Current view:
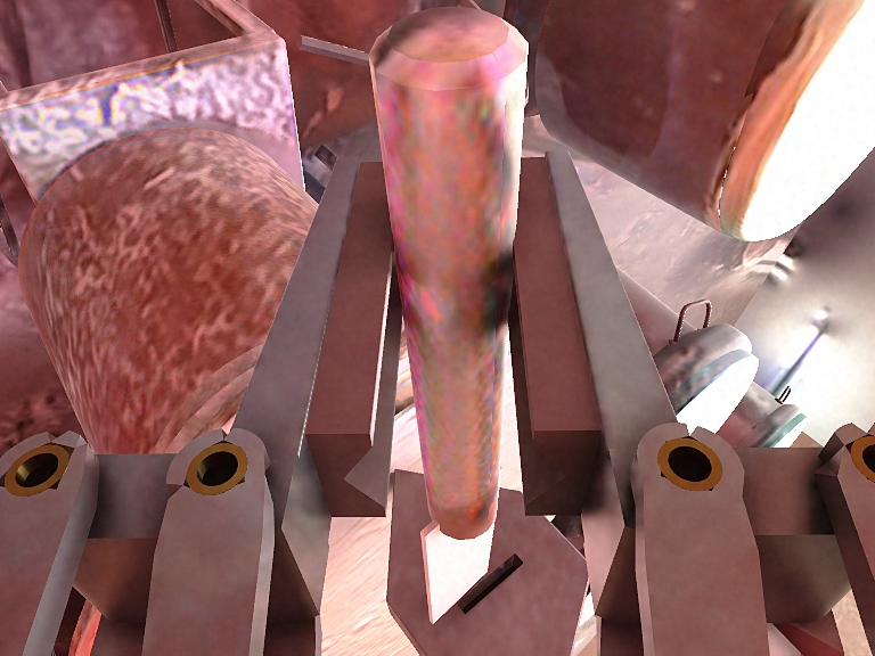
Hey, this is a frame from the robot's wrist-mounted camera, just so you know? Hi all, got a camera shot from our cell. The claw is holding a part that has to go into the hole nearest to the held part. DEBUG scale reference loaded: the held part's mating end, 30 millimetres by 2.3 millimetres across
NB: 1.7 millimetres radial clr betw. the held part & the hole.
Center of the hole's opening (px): (490, 582)
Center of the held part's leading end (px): (459, 595)
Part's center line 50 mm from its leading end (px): (458, 550)
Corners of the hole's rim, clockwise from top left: (456, 603), (515, 552), (524, 562), (465, 614)
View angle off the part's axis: 16 deg
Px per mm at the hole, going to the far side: 2.4
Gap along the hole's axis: 13.5 mm
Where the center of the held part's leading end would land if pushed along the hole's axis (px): (459, 605)
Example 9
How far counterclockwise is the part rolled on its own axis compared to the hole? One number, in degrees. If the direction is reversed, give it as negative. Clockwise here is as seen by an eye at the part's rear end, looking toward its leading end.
+3
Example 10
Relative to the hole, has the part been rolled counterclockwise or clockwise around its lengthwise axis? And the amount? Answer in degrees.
Counterclockwise, 3 deg
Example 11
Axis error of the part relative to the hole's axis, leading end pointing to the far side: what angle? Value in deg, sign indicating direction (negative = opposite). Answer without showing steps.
+1
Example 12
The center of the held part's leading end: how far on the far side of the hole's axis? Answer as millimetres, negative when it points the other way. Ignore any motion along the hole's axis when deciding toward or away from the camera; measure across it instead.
-10.2
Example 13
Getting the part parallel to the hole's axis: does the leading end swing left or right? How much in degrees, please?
0 deg
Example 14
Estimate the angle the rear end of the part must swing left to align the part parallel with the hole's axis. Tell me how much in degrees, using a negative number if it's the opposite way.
0
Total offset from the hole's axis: 16.3 mm
